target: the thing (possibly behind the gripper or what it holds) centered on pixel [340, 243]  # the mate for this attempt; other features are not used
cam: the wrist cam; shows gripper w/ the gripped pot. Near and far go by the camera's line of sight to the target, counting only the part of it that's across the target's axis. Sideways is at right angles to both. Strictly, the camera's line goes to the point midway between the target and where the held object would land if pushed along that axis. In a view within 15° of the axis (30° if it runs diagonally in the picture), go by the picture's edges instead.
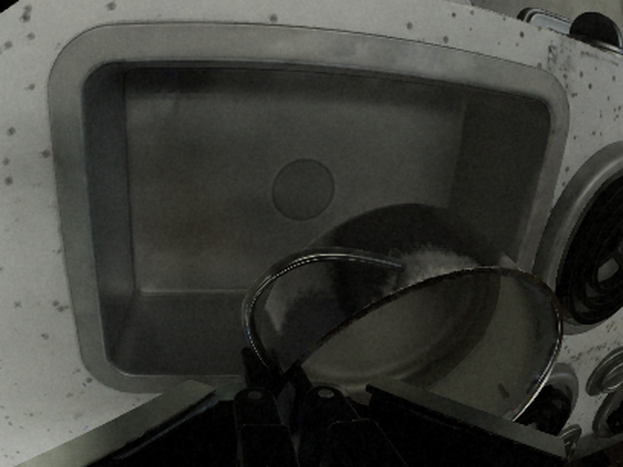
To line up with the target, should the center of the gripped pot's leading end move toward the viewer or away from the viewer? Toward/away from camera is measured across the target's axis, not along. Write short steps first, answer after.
Leading end at [379, 305], target at [340, 243]
Gap along the axis ≈ 12.9 mm
Pushed straight in, it lands at [370, 291]
Its miss has a component of 55.4 px away from the viewer
Scale that way ≈ 1.66 px/mm
Offset = 55.4 / 1.66 = 33.4 mm
Answer: Toward
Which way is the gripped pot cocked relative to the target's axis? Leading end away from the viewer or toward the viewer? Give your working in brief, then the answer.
Leading end at [379, 305]
30 mm back along its center line: [399, 349]
If it were straight, that would be at [402, 345]
The difference has a component of 2.0 px away from the viewer
At about 1.51 px/mm, that's 2.0 / 1.51 = 1.3 mm
Its back end leans asin(1.3 / 30) = 2° that way, so its leading end points toward the viewer
Answer: Toward
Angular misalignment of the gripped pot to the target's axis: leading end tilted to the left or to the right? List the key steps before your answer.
Leading end at [379, 305]
30 mm back along its center line: [399, 349]
If it were straight, that would be at [402, 345]
The difference has a component of 4.9 px to the left
At about 2.32 px/mm, that's 4.9 / 2.32 = 2.1 mm
Its back end leans asin(2.1 / 30) = 4° that way, so its leading end points to the right
Answer: Right
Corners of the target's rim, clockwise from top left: [78, 63], [554, 103], [477, 356], [108, 373]
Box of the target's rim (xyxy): [78, 63, 554, 373]
